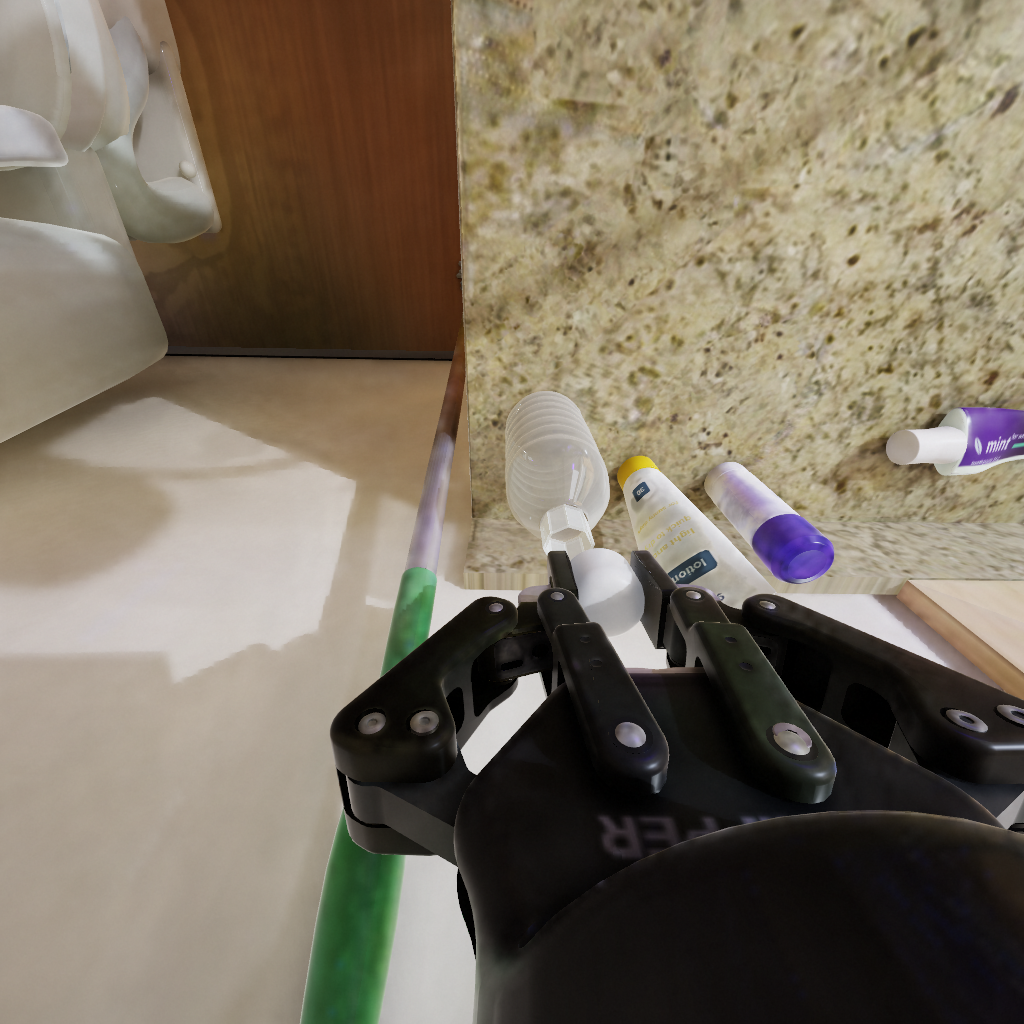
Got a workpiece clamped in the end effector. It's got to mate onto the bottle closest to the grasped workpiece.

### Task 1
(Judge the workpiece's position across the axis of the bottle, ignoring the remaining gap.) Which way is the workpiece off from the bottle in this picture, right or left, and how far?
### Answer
Right, 8 mm

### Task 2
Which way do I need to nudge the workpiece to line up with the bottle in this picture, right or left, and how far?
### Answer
Left, 8 mm

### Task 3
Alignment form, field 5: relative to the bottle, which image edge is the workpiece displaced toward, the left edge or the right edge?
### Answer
Right edge

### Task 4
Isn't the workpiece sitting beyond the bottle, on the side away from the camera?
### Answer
Yes

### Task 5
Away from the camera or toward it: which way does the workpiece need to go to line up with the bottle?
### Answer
toward

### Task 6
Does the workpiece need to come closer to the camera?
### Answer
Yes.

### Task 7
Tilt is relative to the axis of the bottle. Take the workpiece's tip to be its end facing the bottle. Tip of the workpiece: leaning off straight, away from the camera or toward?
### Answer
Away

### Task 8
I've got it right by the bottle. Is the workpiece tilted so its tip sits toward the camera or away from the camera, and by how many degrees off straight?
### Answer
Tip away from the camera, 15.3°

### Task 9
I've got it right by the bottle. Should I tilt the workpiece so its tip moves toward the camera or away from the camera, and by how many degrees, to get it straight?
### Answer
Tip toward the camera, 15.3°

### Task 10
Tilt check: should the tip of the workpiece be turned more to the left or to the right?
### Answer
right

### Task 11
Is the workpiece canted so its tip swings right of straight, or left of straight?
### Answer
Left
